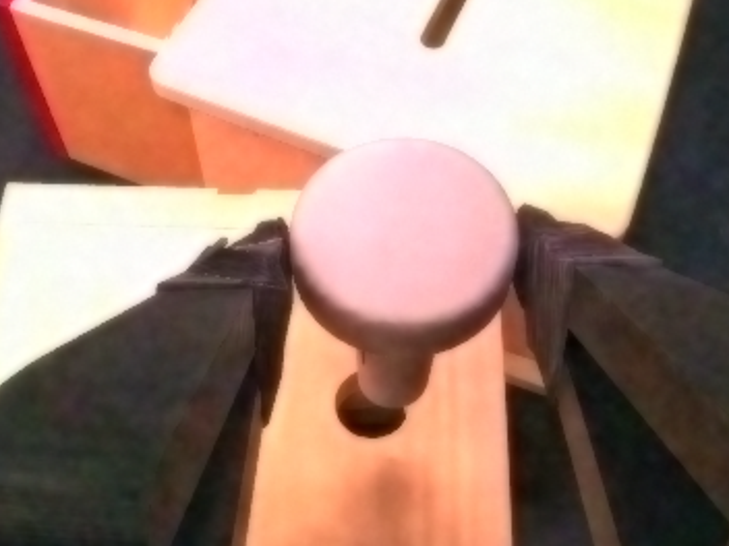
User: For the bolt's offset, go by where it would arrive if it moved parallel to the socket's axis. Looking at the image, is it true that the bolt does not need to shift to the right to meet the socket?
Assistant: Yes

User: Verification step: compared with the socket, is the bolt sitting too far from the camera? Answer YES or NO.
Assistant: NO

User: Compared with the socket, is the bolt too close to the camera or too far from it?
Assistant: Too close

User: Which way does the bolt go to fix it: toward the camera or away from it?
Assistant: Away from the camera, 4.1 mm.
